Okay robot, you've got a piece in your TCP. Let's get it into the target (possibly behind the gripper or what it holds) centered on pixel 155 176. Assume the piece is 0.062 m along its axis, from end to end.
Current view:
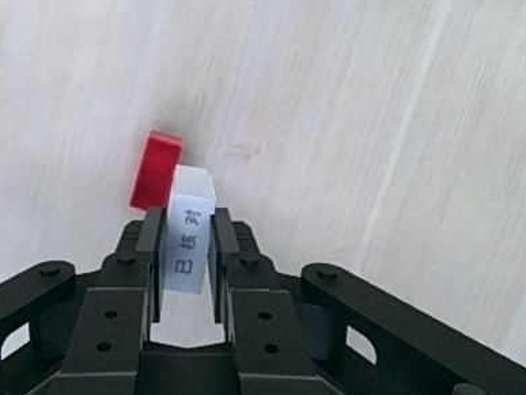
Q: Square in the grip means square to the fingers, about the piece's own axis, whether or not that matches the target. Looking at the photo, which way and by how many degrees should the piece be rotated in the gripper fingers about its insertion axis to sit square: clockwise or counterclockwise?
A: counterclockwise, 9°
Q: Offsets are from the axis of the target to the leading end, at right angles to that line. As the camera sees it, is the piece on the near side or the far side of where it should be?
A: the far side
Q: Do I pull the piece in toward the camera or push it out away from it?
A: Pull it in toward the camera, 9.4 mm.
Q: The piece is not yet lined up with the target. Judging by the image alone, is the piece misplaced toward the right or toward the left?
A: Toward the right
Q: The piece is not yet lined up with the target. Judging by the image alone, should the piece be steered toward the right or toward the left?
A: Toward the left
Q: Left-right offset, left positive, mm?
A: -15.5 mm
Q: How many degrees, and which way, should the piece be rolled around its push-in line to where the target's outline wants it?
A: 7° clockwise.
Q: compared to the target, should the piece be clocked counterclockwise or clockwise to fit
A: clockwise
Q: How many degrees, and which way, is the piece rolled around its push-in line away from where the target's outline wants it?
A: 7° counterclockwise.
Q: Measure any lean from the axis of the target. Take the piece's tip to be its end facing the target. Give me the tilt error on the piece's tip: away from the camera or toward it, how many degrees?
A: Away from the camera, 5°
